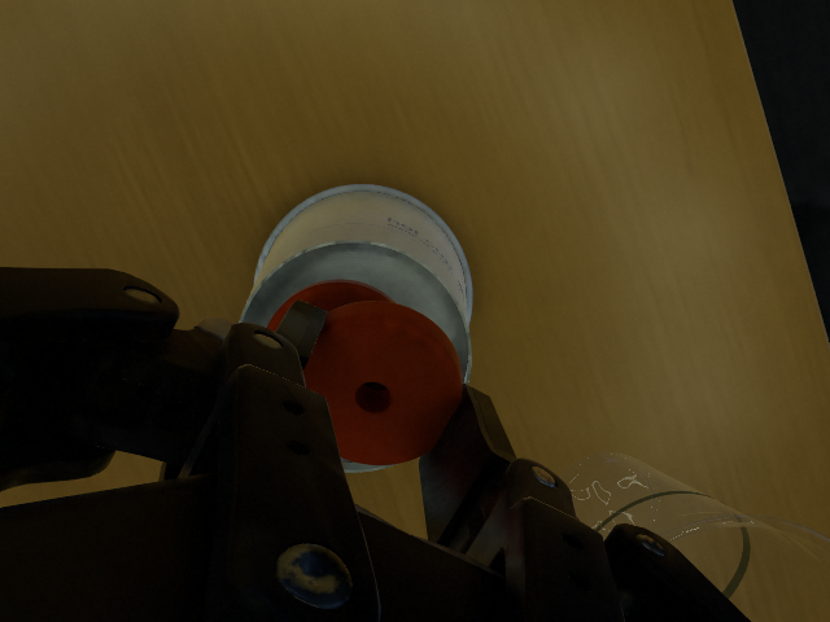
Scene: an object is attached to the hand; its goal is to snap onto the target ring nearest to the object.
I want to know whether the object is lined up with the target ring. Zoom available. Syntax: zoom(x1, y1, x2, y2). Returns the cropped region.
zoom(130, 130, 600, 600)
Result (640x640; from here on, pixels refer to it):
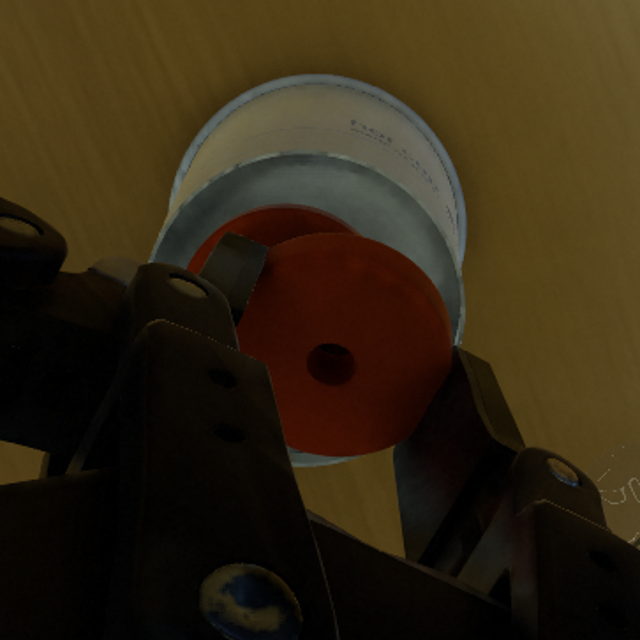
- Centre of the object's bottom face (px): (338, 332)
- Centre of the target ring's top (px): (284, 316)
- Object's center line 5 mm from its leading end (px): (334, 348)
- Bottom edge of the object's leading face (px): (342, 424)
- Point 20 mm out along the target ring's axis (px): (276, 346)
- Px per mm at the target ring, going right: 5.8
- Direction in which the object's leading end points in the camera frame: [0.07, -0.44, 0.90]
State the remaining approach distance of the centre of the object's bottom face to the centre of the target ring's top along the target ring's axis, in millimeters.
Unclear from nearly end-on: roughly 3 to 20 mm. A look from the side would help.
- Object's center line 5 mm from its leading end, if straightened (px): (338, 340)
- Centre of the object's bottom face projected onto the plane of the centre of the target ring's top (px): (338, 319)
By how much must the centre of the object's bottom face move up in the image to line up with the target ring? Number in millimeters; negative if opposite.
+0.7
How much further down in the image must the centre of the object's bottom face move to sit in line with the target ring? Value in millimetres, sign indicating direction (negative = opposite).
-0.7
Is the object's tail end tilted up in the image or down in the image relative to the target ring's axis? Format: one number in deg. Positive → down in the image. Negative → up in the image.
+17
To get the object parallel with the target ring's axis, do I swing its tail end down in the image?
No
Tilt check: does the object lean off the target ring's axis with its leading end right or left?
Right
